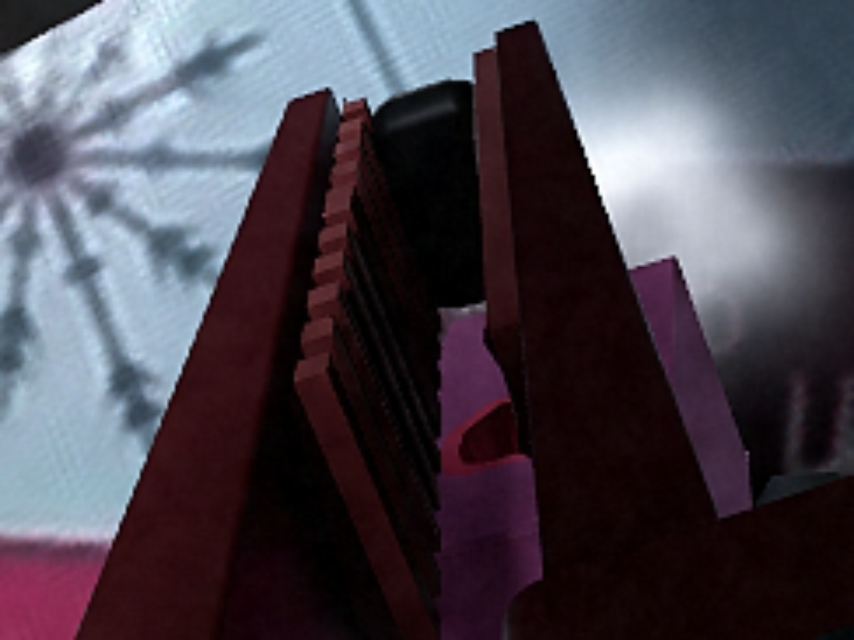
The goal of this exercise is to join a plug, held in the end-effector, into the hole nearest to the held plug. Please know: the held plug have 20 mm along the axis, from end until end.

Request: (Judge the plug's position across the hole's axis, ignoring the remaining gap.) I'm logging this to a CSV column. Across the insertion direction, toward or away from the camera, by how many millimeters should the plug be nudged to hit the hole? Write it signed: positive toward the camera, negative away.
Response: -4.2
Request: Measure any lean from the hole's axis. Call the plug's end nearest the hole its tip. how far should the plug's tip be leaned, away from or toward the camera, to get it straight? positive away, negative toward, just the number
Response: -7.1°
